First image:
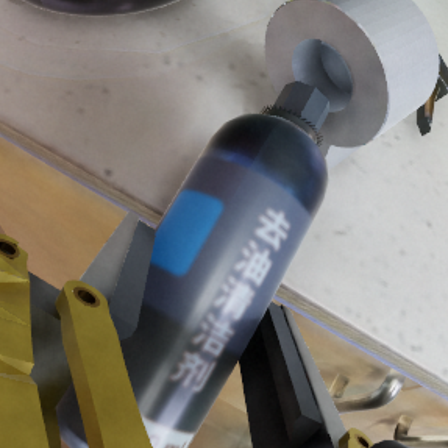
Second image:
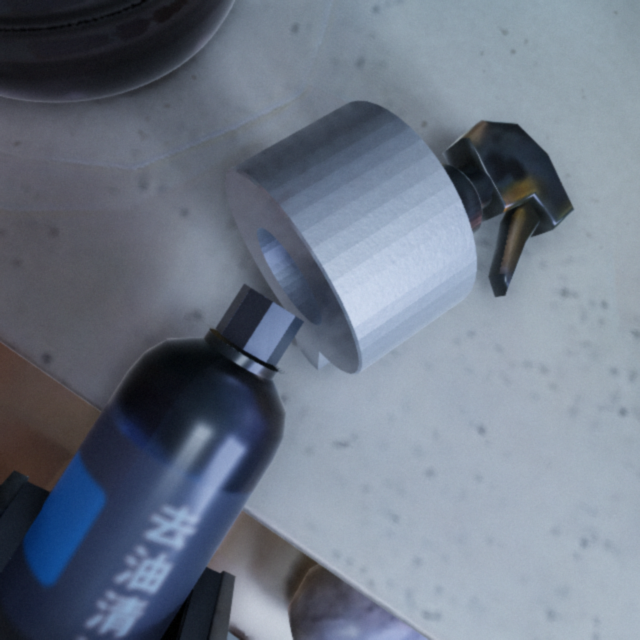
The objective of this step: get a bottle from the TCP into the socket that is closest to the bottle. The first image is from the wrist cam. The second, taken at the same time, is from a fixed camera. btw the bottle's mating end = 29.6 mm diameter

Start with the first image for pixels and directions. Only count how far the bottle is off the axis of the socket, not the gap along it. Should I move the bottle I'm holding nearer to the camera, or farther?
I should move it nearer.
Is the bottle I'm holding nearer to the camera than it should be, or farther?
It's farther than it should be.
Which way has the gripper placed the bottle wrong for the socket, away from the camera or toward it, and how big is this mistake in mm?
Away from the camera, 8 mm.
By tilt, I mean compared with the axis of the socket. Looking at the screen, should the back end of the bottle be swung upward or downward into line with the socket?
upward
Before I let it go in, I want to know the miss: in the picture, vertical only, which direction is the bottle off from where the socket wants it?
Down
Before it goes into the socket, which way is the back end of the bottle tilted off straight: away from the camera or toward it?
The back end is tilted 5° away from the camera.
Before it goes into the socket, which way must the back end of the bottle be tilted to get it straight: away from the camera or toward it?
The back end must be tilted 5° toward the camera.
